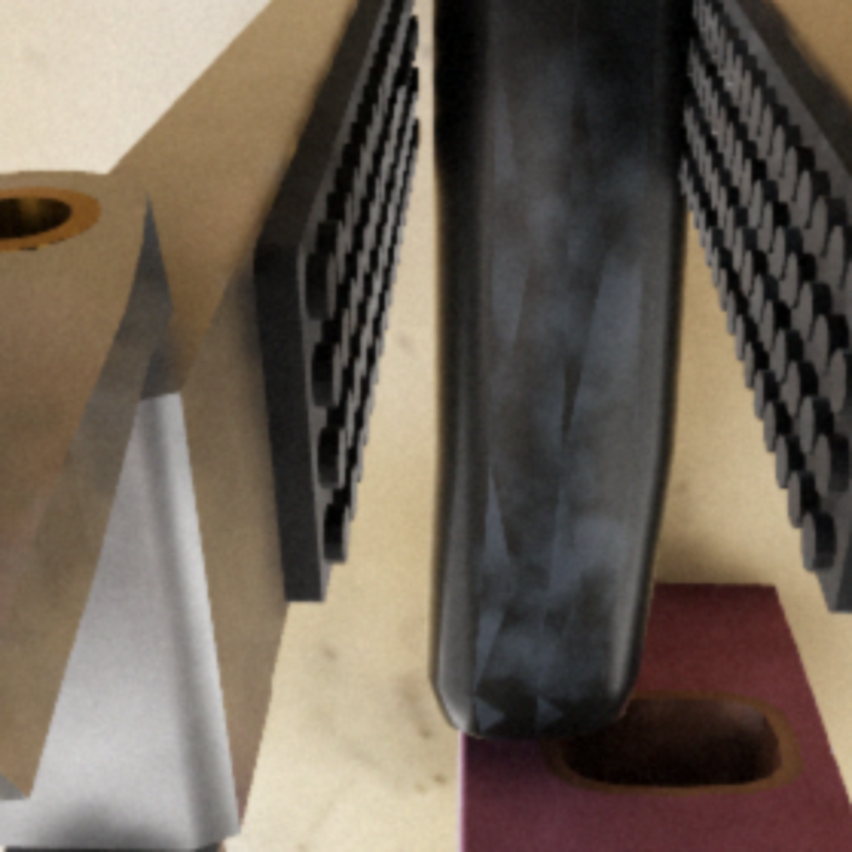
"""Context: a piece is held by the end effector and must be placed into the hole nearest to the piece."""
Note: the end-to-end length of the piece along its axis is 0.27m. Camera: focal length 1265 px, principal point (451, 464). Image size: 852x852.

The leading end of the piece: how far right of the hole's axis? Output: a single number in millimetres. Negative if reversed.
-17.4
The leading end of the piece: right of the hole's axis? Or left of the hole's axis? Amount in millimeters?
17.4 mm left
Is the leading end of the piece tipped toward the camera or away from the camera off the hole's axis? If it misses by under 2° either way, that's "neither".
neither
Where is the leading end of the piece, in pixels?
(528, 719)
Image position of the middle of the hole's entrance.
(668, 740)
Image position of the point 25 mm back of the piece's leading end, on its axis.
(534, 552)
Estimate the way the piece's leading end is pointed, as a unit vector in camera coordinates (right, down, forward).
[0.00, 0.86, 0.51]
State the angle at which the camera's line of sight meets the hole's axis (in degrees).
47
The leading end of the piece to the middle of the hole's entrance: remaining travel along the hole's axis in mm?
1.6 mm
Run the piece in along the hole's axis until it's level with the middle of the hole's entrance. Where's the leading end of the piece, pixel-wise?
(528, 728)
